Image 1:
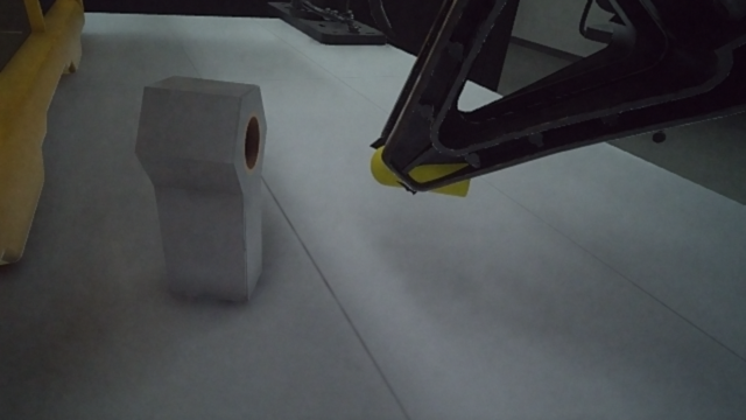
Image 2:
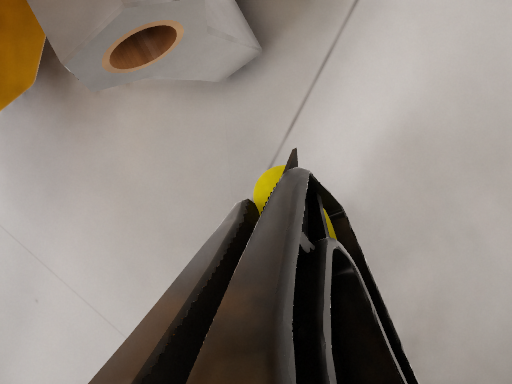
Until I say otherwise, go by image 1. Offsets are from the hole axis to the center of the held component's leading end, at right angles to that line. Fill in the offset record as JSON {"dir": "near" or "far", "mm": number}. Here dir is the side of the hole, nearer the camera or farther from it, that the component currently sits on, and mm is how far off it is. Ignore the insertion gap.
{"dir": "far", "mm": 9.1}

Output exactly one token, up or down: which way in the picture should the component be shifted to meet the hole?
up

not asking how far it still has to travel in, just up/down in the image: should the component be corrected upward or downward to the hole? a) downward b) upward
b

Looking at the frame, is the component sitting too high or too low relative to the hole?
Too low

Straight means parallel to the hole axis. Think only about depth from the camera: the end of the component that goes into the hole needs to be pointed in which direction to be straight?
Toward the camera
